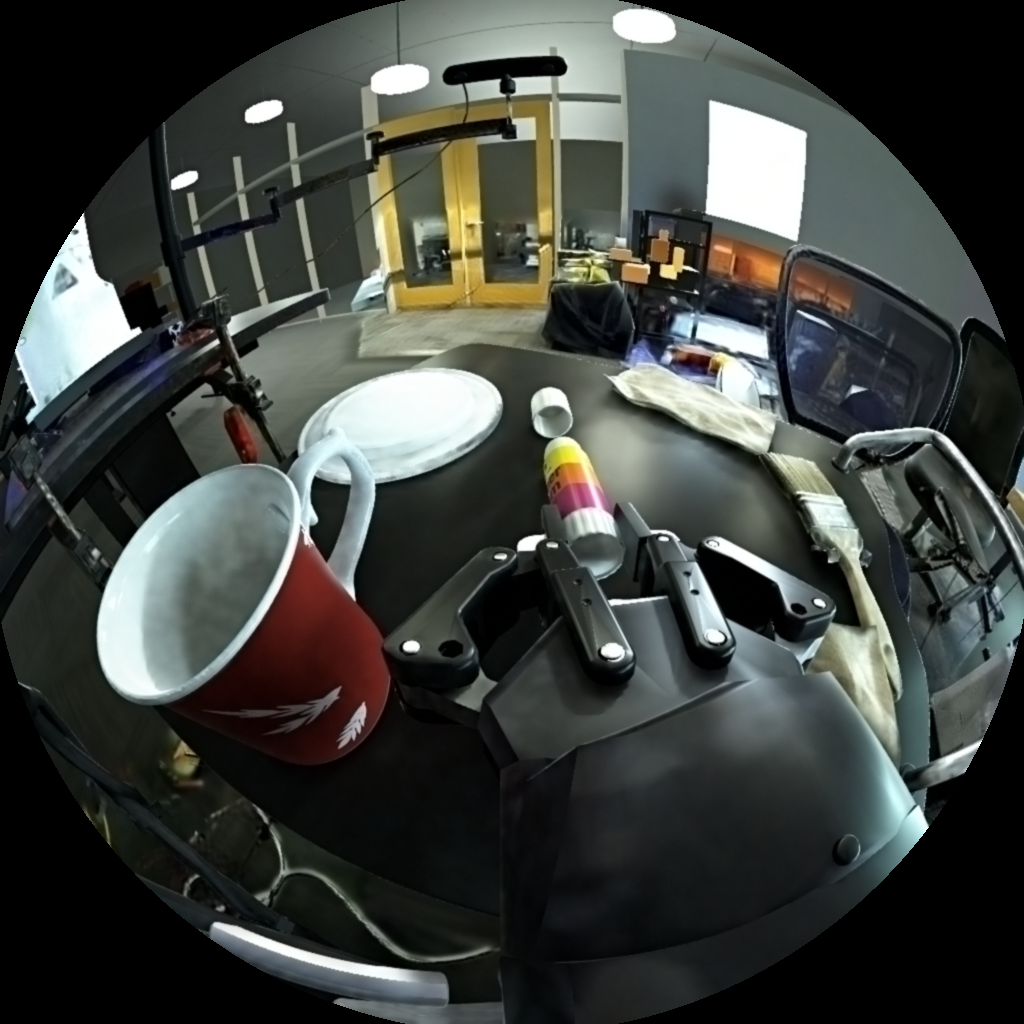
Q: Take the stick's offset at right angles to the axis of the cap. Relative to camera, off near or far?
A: Far
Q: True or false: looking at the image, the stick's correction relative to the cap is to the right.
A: False
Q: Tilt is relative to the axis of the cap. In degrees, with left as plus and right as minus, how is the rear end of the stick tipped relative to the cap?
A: -3°
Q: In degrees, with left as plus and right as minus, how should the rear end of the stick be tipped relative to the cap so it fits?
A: +3°
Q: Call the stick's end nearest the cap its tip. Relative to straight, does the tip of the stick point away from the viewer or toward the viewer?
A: away
